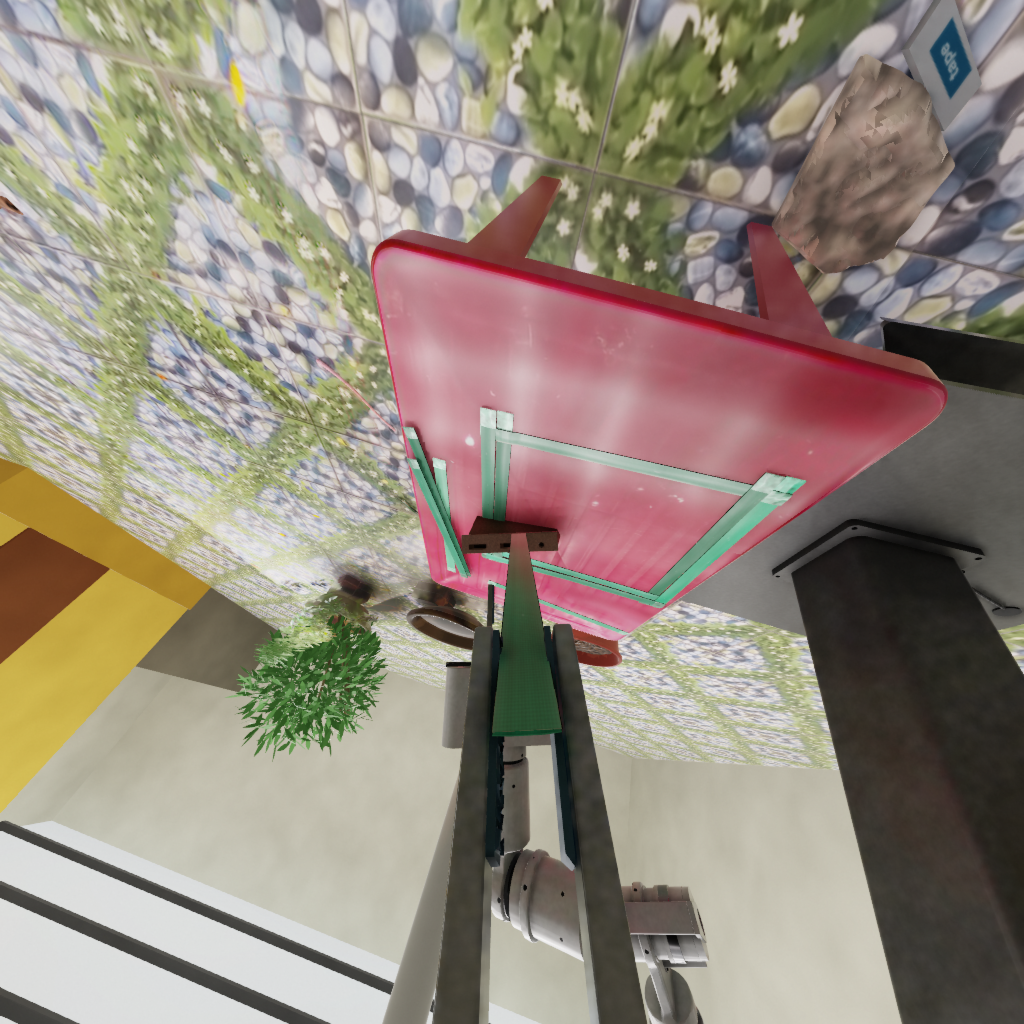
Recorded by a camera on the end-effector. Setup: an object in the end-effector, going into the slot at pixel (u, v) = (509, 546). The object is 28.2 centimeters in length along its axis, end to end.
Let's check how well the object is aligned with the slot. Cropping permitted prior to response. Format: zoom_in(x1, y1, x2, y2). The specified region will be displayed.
zoom_in(470, 490, 570, 590)
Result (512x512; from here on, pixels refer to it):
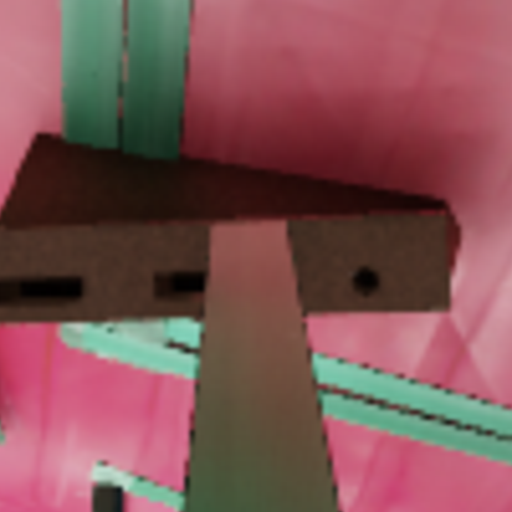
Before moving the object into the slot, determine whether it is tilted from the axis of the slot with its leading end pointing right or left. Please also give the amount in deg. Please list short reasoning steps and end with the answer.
Leading end at [249, 225]
50 mm back along its center line: [250, 268]
If it were straight, that would be at [226, 229]
The difference has a component of 24.5 px right
At about 5.55 px/mm, that's 24.5 / 5.55 = 4.4 mm
Its rear end leans asin(4.4 / 50) = 5° that way, so its leading end points left
Answer: Left, 5°
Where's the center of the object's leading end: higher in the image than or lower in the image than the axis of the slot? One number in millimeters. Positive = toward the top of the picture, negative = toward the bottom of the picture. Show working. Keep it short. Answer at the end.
Leading end at [249, 225], slot at [200, 286]
Gap along the axis ≈ 27.3 mm
Pushed straight in, it lands at [259, 223]
Its miss has a component of 63.3 px toward the top of the picture
Scale that way ≈ 4.46 px/mm
Offset = 63.3 / 4.46 = 14.2 mm
Answer: 14.2
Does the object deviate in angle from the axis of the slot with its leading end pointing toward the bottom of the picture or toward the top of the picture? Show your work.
Leading end at [249, 225]
50 mm back along its center line: [250, 268]
If it were straight, that would be at [226, 229]
The difference has a component of 39.1 px toward the bottom of the picture
At about 5.59 px/mm, that's 39.1 / 5.59 = 7.0 mm
Its rear end leans asin(7.0 / 50) = 8° that way, so its leading end points toward the top of the picture
Answer: Up
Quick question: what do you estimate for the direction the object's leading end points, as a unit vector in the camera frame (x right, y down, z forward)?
[0.01, -0.09, 1.00]
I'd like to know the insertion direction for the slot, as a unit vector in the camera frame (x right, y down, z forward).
[0.10, 0.05, 0.99]
